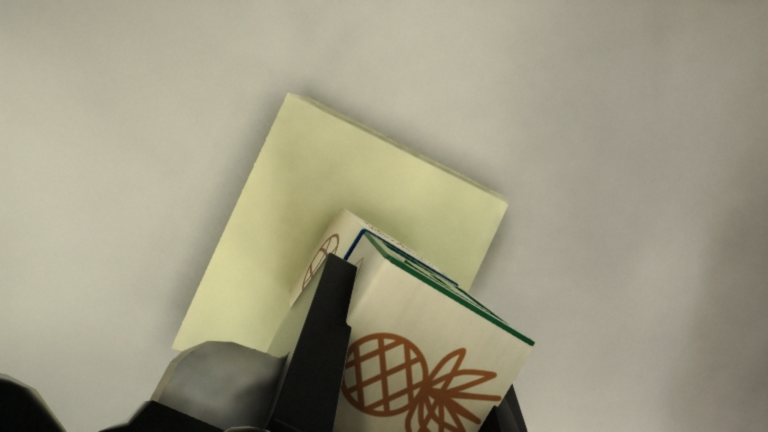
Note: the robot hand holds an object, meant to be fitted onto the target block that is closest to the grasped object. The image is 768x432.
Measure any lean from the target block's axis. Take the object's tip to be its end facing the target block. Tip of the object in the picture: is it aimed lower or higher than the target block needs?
lower

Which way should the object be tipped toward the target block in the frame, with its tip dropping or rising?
rising

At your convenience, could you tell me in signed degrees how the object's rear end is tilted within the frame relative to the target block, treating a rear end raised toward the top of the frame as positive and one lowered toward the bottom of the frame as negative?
+5.9°

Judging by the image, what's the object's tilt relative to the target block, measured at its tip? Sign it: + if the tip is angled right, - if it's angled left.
6.5°

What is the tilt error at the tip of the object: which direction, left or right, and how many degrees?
Right, 6.5°
